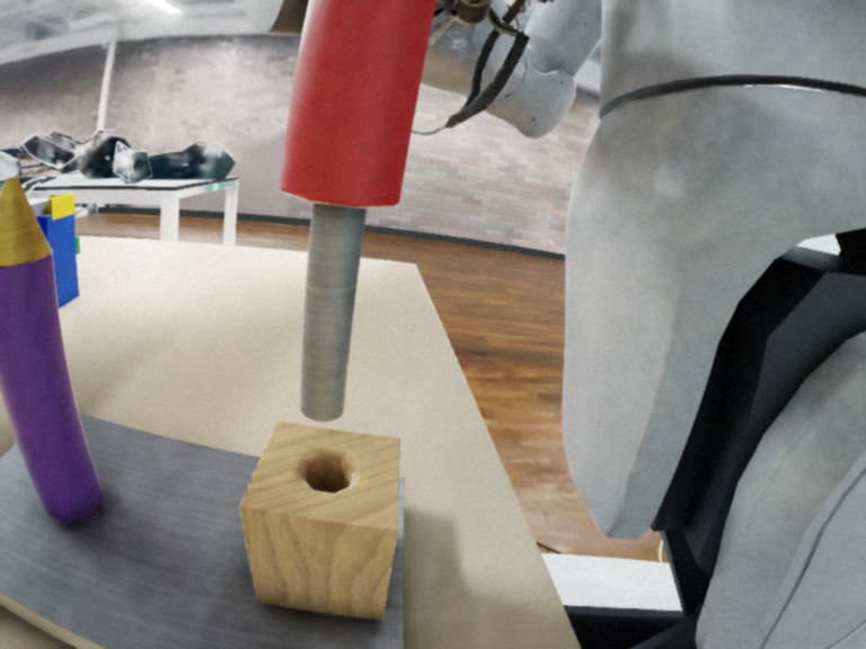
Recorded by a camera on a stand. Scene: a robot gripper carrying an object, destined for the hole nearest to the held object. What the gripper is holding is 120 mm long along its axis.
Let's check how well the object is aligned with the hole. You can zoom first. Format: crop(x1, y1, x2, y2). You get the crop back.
crop(170, 250, 460, 540)
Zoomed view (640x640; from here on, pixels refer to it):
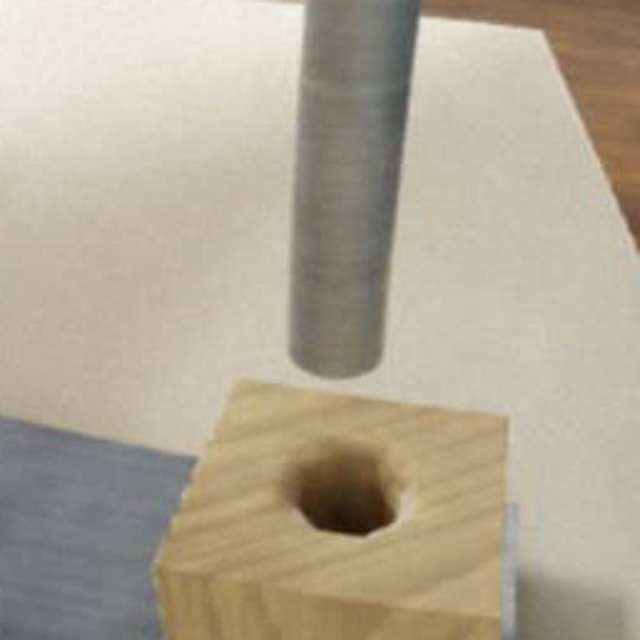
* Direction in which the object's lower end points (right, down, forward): [-0.18, 0.90, 0.40]
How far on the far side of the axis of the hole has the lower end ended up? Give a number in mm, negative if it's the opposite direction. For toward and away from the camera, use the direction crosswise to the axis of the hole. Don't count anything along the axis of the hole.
0
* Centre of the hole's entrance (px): (349, 484)
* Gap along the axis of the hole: 15 mm
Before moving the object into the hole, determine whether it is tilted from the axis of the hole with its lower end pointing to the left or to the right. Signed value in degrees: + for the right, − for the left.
0
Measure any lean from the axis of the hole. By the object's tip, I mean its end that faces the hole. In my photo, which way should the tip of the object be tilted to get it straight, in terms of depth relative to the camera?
Toward the camera
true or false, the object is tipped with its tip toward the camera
false
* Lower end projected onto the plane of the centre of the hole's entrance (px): (330, 483)
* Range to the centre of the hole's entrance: 9.3 cm
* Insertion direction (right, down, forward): [-0.16, 0.93, 0.34]
